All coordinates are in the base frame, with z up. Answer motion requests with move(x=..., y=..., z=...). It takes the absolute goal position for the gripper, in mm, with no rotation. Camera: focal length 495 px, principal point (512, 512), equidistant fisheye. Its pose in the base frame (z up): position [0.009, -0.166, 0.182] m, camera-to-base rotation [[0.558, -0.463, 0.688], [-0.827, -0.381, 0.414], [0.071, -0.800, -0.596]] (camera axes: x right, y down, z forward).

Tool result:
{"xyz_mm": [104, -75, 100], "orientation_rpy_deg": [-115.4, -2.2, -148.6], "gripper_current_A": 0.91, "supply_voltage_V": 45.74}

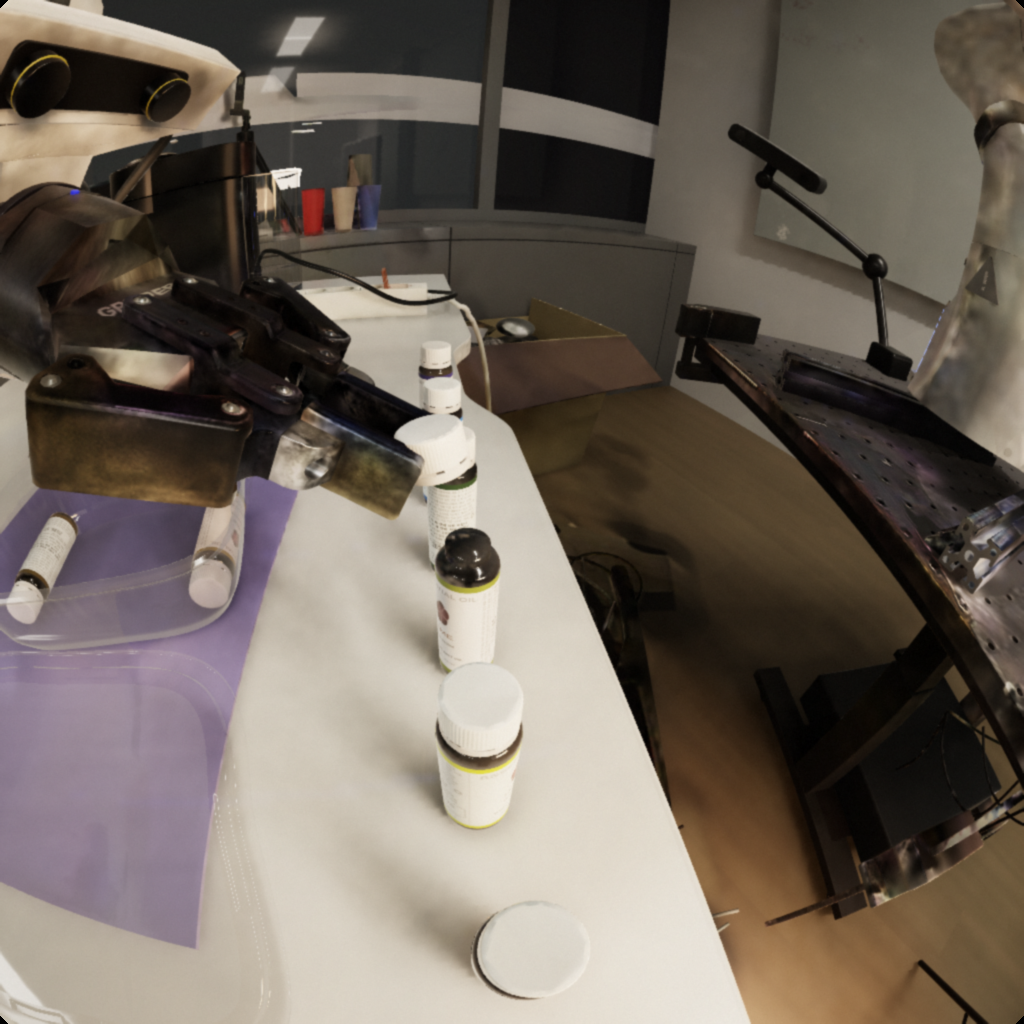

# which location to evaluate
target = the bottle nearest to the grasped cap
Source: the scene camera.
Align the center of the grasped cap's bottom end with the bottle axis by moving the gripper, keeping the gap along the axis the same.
move(x=111, y=-82, z=100)
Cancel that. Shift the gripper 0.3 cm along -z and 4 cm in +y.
move(x=104, y=-35, z=97)
